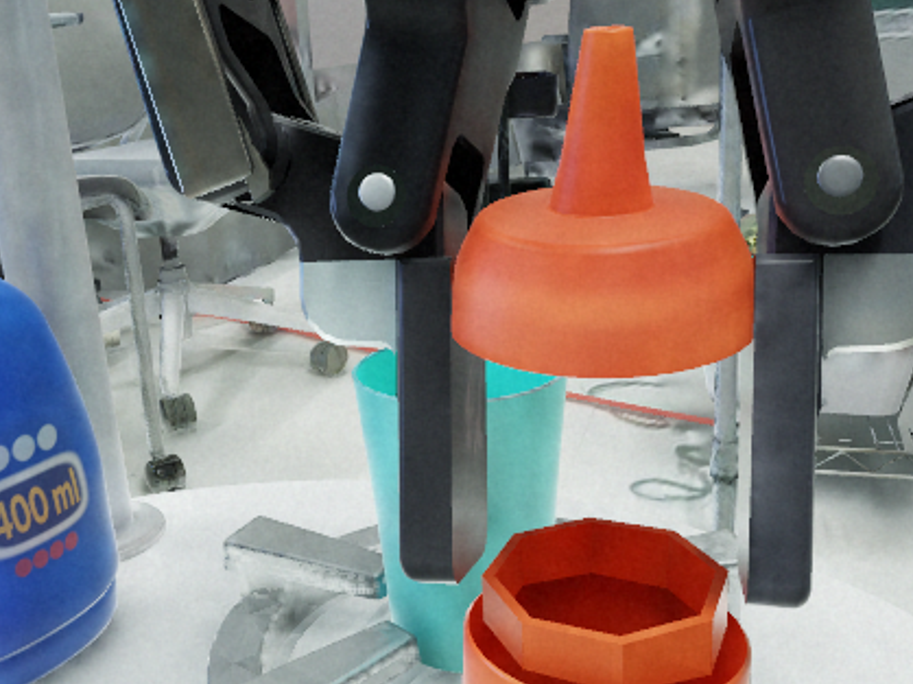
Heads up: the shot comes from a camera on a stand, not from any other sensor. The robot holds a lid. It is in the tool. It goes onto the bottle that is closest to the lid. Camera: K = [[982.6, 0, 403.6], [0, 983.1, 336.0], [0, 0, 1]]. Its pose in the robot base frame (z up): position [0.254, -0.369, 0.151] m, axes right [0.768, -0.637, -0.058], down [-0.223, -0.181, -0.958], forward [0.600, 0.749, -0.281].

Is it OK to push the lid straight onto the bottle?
No. Swing the lid's rear end 6 degrees to the far side, pivoting on its lower end. Shift the lid 3.5 mm to the near side. Then guide it straight on.

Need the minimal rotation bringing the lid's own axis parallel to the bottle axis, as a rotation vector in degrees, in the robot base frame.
[-3, 5, 0]

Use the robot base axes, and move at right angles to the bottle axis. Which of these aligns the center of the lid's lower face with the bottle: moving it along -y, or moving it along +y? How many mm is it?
2.6 mm -y

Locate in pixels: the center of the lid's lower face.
(599, 319)

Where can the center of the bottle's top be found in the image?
(603, 573)

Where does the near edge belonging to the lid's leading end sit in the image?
(599, 384)

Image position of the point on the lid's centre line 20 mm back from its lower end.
(597, 147)

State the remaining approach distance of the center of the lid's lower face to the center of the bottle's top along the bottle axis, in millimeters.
31.1 mm

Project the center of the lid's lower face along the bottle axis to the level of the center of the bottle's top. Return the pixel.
(599, 558)

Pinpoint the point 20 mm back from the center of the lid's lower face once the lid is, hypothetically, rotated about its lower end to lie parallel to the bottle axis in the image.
(598, 144)

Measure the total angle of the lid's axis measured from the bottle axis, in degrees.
6
